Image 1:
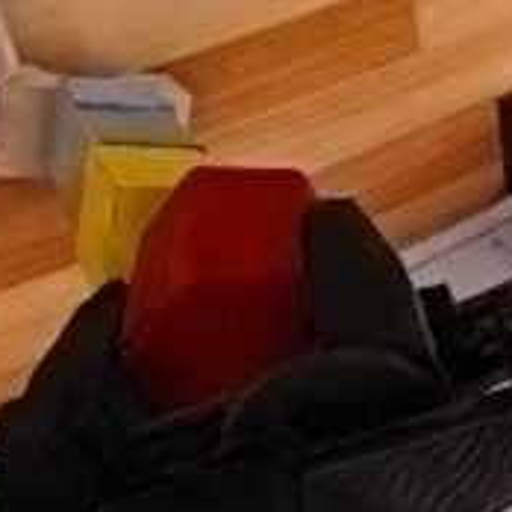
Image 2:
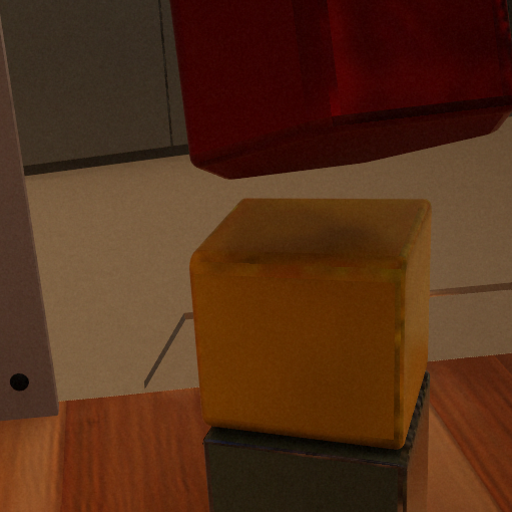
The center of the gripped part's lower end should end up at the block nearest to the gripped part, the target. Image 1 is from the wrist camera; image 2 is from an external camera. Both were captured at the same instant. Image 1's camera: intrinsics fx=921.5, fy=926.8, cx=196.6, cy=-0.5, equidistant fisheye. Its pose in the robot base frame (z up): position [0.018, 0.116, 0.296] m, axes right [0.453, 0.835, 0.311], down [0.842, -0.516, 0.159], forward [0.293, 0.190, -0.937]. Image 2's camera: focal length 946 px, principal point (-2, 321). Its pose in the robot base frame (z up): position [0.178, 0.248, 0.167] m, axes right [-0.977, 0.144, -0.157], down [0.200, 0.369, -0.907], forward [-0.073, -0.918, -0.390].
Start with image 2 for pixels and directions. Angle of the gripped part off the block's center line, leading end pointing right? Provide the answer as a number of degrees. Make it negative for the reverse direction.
6

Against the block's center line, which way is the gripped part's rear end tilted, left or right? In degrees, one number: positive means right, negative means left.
-6

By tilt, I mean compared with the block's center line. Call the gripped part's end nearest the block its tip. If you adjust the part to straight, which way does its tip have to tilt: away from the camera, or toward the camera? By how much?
Away from the camera, 22 degrees

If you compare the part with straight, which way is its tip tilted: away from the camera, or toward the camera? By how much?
Toward the camera, 22 degrees

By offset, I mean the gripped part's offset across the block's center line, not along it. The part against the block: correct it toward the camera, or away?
away

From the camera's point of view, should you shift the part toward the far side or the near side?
The far side
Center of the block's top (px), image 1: (169, 249)
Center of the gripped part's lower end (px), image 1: (243, 244)
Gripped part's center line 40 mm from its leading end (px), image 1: (240, 365)
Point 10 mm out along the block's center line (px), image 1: (182, 268)
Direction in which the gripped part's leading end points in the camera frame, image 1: [0.05, -0.28, 0.96]
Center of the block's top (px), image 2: (312, 224)
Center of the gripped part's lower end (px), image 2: (348, 150)
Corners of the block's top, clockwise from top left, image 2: (241, 194), (432, 194), (404, 262), (185, 254)
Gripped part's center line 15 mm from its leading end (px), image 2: (334, 35)
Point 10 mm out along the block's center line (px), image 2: (310, 158)
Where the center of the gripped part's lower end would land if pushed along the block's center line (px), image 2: (349, 251)
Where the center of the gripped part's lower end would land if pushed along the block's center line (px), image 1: (220, 219)

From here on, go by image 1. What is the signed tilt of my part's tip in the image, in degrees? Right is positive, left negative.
21°

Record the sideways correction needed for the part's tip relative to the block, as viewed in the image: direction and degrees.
Left, 21°

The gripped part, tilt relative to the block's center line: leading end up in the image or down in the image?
Up
